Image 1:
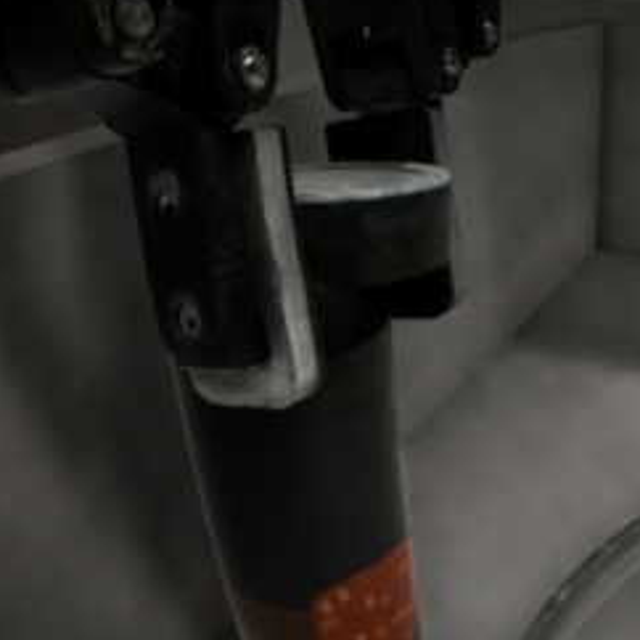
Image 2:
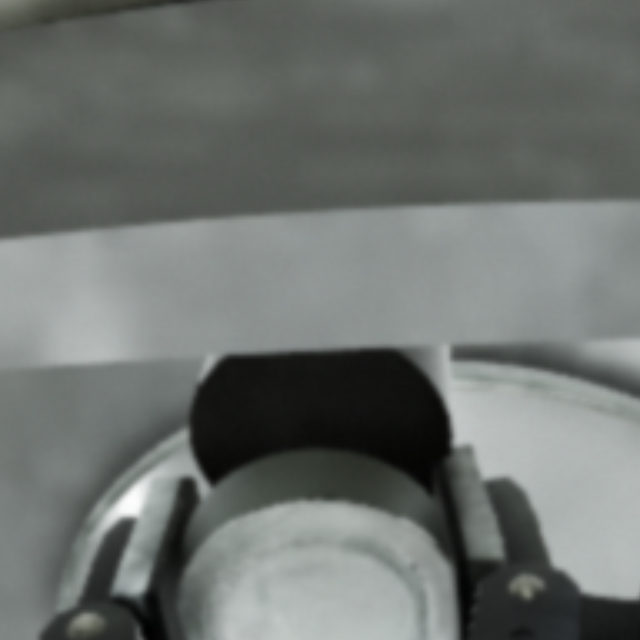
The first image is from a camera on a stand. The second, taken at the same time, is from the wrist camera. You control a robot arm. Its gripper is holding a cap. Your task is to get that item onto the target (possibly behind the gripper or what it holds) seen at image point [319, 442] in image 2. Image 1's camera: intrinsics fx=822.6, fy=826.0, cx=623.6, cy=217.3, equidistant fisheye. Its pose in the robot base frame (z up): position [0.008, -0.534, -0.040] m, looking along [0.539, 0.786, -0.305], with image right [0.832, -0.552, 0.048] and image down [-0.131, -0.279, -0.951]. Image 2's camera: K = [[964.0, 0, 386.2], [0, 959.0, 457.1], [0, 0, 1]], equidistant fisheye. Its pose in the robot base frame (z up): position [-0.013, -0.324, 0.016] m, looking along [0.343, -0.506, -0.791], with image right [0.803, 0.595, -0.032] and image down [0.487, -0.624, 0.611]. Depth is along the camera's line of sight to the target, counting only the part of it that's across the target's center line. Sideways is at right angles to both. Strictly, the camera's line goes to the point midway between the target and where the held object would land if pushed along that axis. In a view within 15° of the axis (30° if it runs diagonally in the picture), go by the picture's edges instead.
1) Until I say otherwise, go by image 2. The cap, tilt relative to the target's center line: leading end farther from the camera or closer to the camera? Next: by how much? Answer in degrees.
6° farther
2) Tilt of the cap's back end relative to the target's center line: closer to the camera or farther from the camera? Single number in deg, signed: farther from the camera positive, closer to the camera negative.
-6
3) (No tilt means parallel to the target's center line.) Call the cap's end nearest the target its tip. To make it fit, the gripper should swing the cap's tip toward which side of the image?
Right
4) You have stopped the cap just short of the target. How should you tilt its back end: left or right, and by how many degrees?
Left, 6°
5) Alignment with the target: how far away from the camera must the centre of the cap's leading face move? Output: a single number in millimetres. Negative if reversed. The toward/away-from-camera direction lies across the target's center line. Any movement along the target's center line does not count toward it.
-12.9
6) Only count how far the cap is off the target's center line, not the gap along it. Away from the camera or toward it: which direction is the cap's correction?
Toward the camera.
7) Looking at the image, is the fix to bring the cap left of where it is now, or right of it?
The fix is to bring it left.
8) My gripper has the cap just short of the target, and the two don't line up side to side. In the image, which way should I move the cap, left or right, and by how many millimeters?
Left, 2.0 mm
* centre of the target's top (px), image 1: (277, 314)
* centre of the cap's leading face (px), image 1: (328, 257)
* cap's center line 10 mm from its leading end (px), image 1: (324, 195)
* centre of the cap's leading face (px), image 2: (316, 563)
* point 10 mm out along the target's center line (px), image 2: (313, 484)
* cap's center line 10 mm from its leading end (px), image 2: (318, 607)
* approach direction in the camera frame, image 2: [0.03, -0.61, 0.79]
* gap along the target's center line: 12.7 mm
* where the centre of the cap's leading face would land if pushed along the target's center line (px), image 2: (323, 507)
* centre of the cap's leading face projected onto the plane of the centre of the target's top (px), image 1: (334, 330)
